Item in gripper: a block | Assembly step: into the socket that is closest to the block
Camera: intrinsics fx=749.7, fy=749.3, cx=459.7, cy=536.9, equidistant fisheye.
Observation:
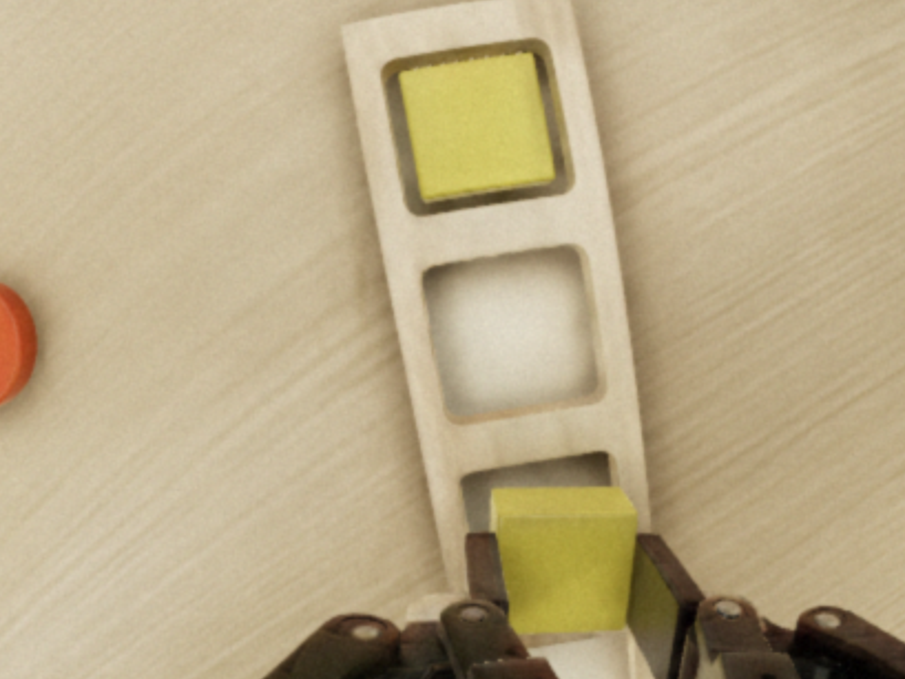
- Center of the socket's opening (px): [546, 536]
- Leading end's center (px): [553, 545]
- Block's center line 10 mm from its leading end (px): [560, 563]
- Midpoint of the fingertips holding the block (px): [559, 570]
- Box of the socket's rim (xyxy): [455, 448, 630, 617]
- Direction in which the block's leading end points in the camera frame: [-0.05, -0.41, 0.91]
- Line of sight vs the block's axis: 27°
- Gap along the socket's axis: 4.9 mm
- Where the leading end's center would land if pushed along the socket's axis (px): [551, 538]
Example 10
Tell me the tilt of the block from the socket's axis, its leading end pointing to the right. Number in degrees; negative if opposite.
-1
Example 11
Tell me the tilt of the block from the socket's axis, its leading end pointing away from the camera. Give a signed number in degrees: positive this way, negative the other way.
-4
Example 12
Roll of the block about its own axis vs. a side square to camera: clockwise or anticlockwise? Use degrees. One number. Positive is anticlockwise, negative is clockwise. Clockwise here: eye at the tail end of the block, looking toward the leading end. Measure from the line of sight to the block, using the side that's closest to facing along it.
-23
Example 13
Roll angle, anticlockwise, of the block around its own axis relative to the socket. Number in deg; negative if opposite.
-10
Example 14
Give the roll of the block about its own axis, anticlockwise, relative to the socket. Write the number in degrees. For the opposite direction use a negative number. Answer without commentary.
-10
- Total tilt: 4°
